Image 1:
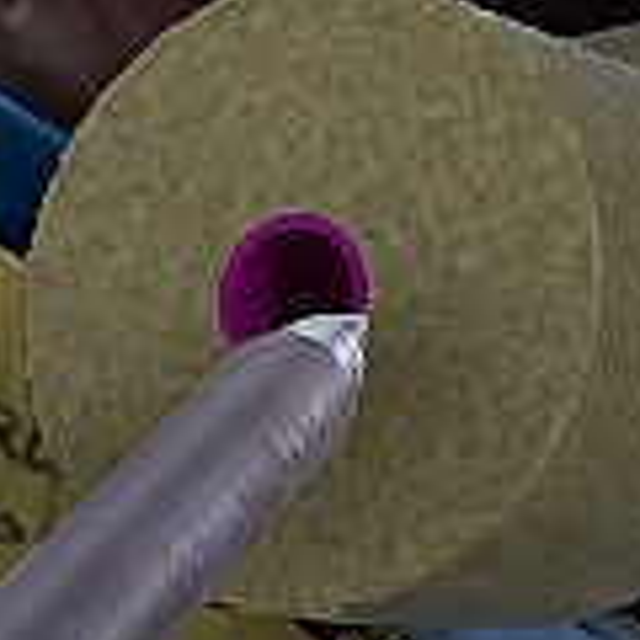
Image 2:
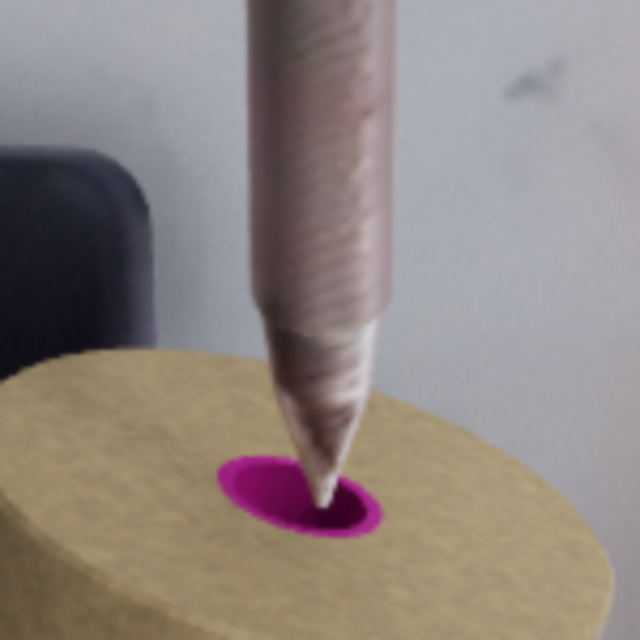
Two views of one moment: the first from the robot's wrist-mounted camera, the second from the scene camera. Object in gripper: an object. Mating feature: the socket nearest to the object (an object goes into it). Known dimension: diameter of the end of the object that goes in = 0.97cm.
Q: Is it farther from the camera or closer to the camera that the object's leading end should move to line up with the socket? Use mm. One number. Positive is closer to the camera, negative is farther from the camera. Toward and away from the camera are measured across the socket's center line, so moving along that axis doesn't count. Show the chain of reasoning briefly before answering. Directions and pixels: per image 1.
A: Image 1: leading end at [359, 319], socket at [291, 295]
Image 2: leading end at [321, 503], socket at [300, 496]
Let g be the gap along the axis, d the offset away from image 1's camera, and s the offset downward in image 1
s ≈ 0.7 mm
In image 1 it looks -5.3 mm out along the axis: 0.48 g + 0.88 d = -5.3
In image 2 it looks -0.1 mm out along the axis: 0.91 g + 0.39 d - 0.12 s = -0.1
Solving: g = 3.3 mm, d = -7.8 mm
Final answer: -7.8
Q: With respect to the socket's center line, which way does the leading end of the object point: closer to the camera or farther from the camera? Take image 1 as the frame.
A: farther
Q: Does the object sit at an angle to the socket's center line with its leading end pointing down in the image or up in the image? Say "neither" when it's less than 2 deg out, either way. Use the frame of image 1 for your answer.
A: up
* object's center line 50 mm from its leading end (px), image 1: [161, 533]
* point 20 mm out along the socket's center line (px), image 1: [158, 268]
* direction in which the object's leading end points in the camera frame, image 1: [0.42, -0.38, 0.82]
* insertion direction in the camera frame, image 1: [0.62, -0.01, 0.78]
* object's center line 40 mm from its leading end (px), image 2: [322, 68]
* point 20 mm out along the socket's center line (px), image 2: [373, 256]
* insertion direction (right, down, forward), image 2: [-0.31, 0.90, 0.30]
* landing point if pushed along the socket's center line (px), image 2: [309, 544]
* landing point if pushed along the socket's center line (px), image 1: [380, 324]
